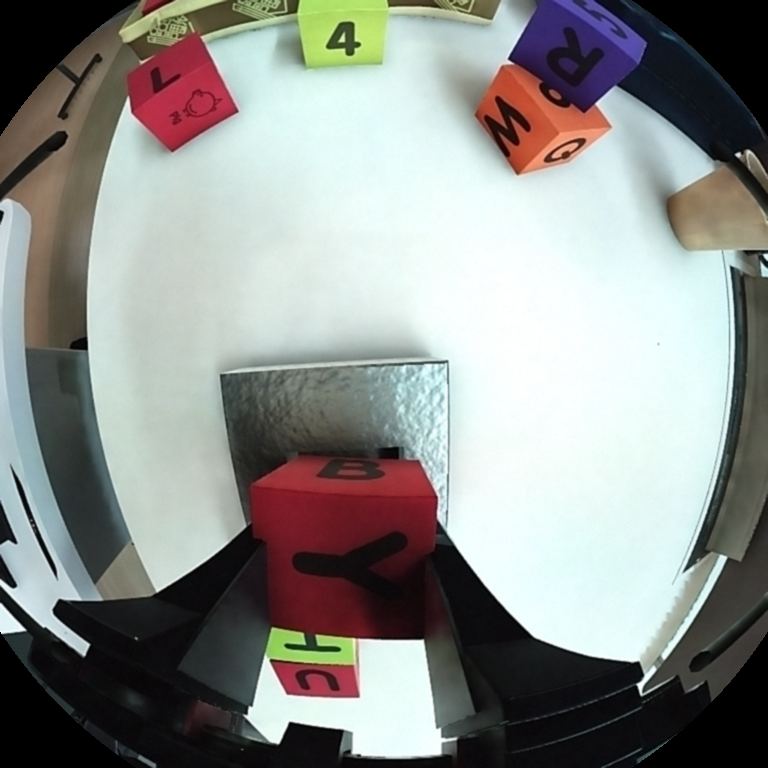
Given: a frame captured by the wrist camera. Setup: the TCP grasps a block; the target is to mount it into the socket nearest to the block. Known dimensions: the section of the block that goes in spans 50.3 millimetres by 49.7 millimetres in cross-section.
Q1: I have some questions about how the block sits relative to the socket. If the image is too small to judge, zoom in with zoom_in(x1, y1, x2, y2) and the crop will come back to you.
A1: zoom_in(250, 410, 520, 680)
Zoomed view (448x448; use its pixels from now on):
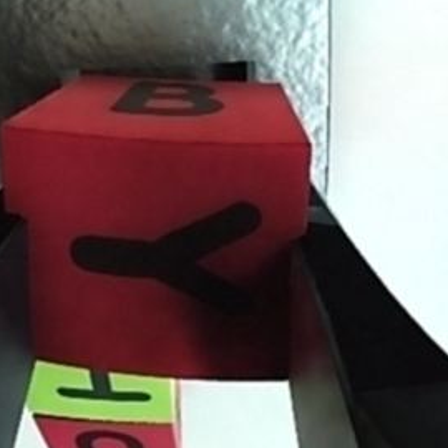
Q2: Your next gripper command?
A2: Swing the block's rear end 5° to the right and 10° further from the camera, pivoting on its leading end. Turn it 5° anticlockwise, as seen from its rear end. Move the block 4.1 mm to the left and 0.6 mm nearer to the camera. Then push it straight in.
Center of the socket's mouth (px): [164, 152]
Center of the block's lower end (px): [179, 172]
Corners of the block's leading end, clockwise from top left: [82, 74], [281, 82], [272, 257], [87, 246]
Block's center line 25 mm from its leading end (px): [168, 213]
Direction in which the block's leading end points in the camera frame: [0.01, 0.05, 1.00]
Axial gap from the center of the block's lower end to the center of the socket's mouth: 9.5 mm
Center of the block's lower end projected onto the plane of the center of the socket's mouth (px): [179, 155]
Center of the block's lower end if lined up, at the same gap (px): [163, 169]
